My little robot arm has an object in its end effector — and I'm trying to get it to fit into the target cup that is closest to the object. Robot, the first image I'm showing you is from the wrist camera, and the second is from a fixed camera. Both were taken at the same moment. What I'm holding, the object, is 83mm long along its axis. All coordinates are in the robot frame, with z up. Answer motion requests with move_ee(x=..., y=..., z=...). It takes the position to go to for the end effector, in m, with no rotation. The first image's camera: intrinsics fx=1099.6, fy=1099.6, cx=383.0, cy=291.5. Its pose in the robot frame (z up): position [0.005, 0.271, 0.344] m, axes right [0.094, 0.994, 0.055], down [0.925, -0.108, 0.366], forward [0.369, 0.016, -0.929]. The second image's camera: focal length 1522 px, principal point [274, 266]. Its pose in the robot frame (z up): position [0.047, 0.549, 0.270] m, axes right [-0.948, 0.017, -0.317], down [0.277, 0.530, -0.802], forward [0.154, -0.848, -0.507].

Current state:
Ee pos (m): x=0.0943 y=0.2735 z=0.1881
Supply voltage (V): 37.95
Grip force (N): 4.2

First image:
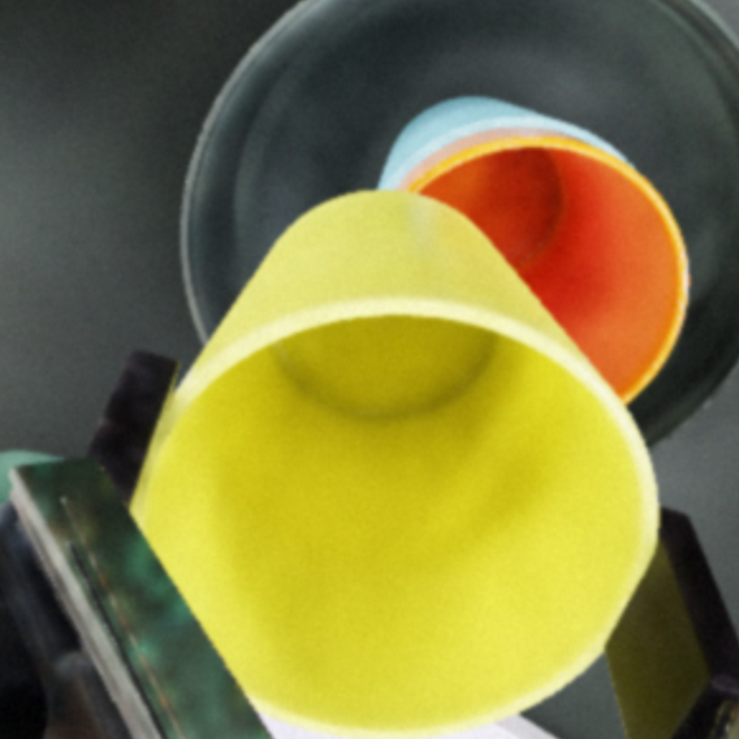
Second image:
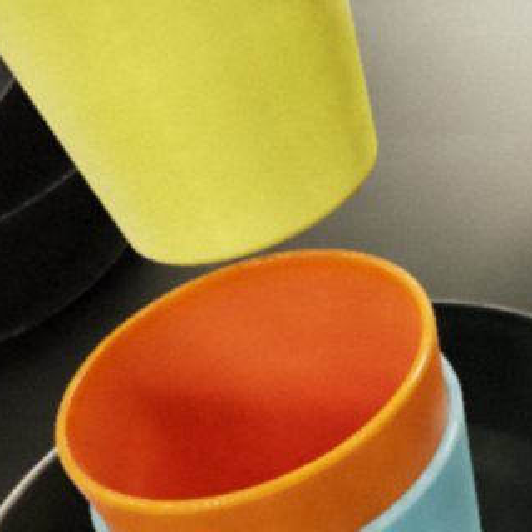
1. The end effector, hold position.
move_ee(x=0.0943, y=0.2735, z=0.1881)
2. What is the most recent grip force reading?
4.2 N
